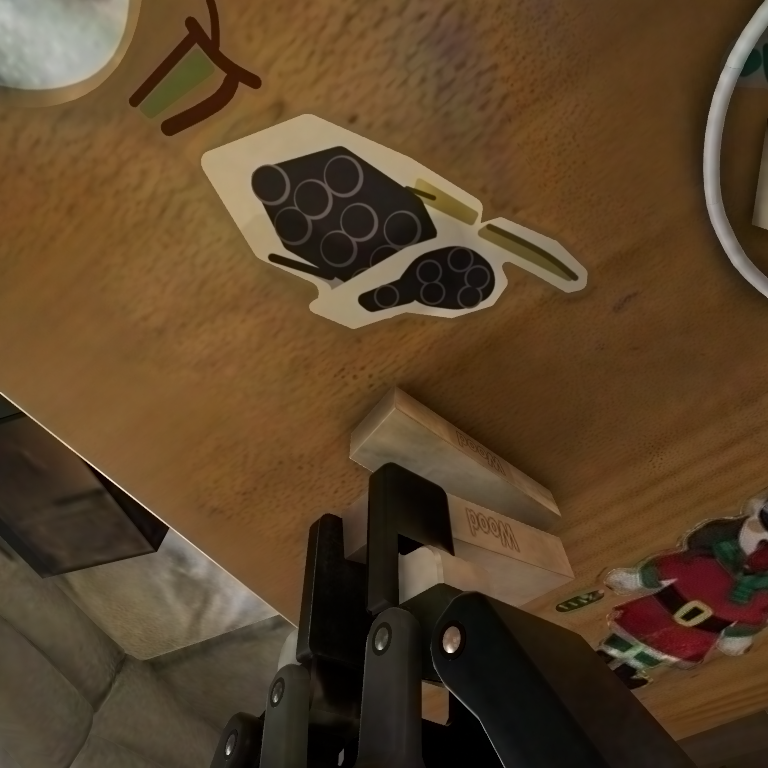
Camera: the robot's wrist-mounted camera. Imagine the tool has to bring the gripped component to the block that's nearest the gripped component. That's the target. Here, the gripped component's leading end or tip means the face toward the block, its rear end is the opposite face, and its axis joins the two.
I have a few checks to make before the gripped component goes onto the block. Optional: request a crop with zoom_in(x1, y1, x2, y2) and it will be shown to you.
zoom_in(240, 320, 590, 670)
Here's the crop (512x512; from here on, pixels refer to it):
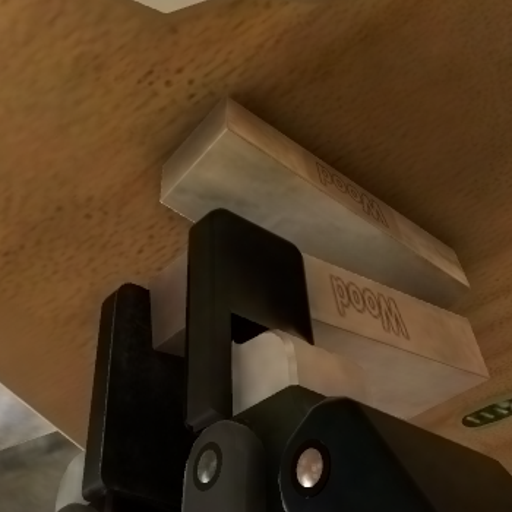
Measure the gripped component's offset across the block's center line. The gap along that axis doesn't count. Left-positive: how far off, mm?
3 mm
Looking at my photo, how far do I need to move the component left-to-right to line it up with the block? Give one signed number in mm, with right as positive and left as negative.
+3 mm
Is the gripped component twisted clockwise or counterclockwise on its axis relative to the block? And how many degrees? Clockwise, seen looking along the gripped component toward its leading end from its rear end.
0.8° clockwise
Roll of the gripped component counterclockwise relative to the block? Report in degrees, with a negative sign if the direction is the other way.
-0.8
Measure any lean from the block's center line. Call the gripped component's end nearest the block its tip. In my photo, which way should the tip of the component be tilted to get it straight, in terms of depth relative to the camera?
Away from the camera
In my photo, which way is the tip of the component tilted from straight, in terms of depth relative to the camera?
Toward the camera
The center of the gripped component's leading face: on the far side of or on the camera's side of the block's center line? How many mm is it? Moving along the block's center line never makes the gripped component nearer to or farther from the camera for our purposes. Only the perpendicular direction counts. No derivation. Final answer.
3 mm to the far side
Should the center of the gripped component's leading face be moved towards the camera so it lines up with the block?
yes
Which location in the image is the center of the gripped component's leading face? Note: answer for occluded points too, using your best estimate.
(320, 301)
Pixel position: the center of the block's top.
(321, 247)
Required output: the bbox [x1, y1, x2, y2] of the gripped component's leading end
[145, 220, 468, 360]
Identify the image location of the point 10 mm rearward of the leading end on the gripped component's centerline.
(330, 345)
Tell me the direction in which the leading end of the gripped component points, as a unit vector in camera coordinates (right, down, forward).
[-0.11, -0.71, 0.70]
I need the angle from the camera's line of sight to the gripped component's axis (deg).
62.1
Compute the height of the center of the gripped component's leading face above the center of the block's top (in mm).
14
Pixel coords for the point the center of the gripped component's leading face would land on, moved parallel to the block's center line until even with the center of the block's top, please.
(311, 258)
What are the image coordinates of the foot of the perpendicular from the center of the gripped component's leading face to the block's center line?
(330, 290)
